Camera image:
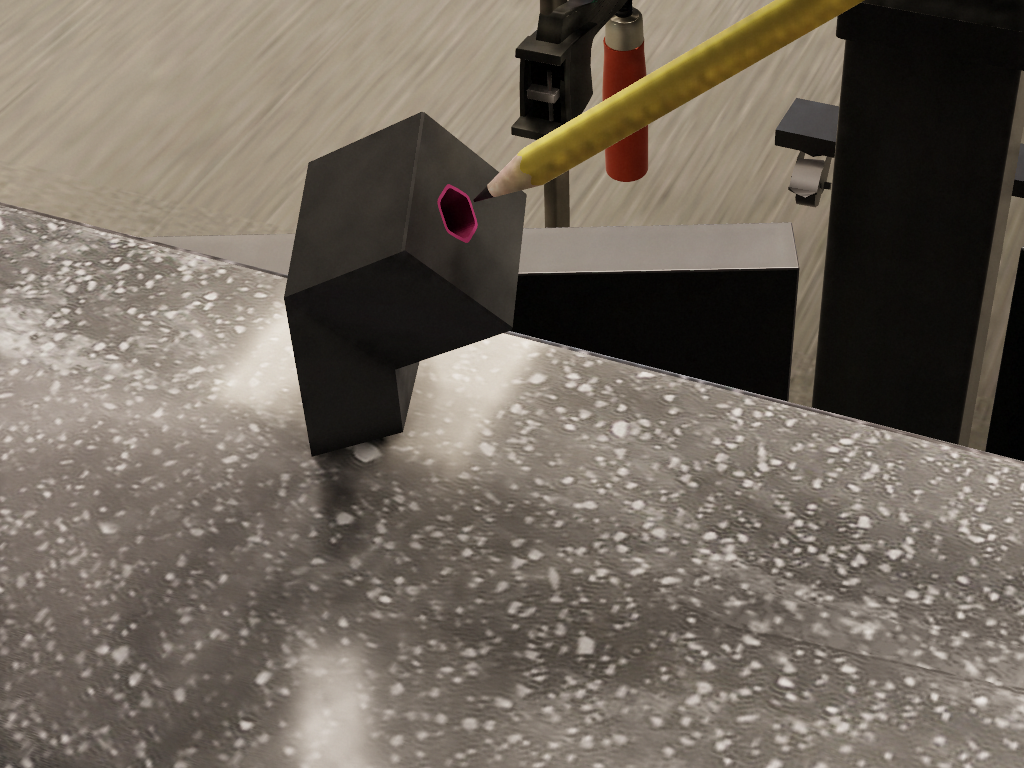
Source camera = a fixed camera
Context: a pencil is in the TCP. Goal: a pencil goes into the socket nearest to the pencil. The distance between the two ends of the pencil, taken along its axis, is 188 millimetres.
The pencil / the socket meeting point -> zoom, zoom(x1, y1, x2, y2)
zoom(380, 40, 630, 290)
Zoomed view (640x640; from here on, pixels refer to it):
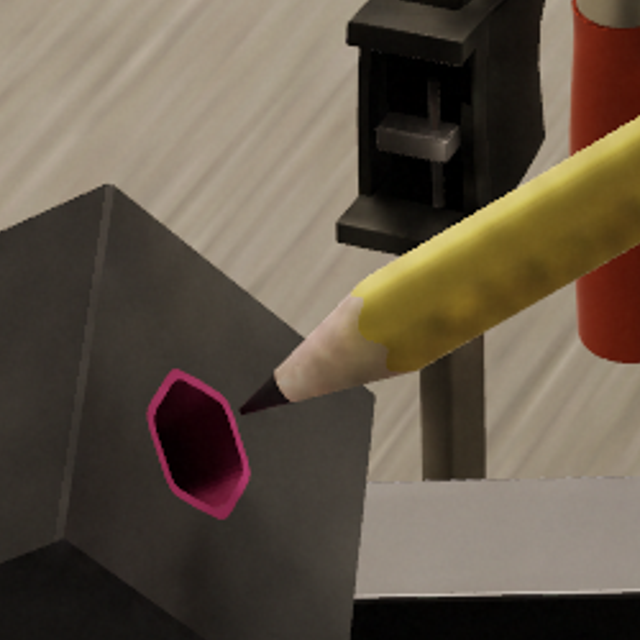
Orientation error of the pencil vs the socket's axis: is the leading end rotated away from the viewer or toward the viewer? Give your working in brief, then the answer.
If it were straight, the pencil would be seen about 55° from end-on
It's seen about 66° from end-on
Its rear end leans 66 - 55 = 11° away from the viewer, so its leading end points toward the viewer
So: toward
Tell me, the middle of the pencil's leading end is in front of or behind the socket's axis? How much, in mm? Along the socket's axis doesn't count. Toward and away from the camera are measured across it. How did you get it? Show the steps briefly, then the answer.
Leading end at [241, 411], socket at [199, 444]
Gap along the axis ≈ 2.7 mm
Pushed straight in, it lands at [211, 423]
Its miss has a component of 18.7 px away from the viewer
Scale that way ≈ 8.39 px/mm
Offset = 18.7 / 8.39 = 2.2 mm
So: 2.2 mm behind
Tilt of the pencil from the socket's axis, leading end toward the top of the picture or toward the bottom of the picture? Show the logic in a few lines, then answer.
Leading end at [241, 411]
30 mm back along its center line: [600, 202]
If it were straight, that would be at [592, 271]
The difference has a component of 61.1 px toward the top of the picture
At about 15.35 px/mm, that's 61.1 / 15.35 = 4.0 mm
Its rear end leans asin(4.0 / 30) = 8° that way, so its leading end points toward the bottom of the picture
So: down
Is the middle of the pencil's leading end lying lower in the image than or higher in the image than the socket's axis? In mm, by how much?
1.0 mm higher
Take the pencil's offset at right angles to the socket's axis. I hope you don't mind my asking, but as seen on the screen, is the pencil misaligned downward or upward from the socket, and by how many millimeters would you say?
Upward, 1.0 mm
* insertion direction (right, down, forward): [-0.77, 0.24, 0.58]
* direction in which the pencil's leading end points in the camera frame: [-0.80, 0.41, 0.43]
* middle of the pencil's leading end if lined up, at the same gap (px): [229, 432]
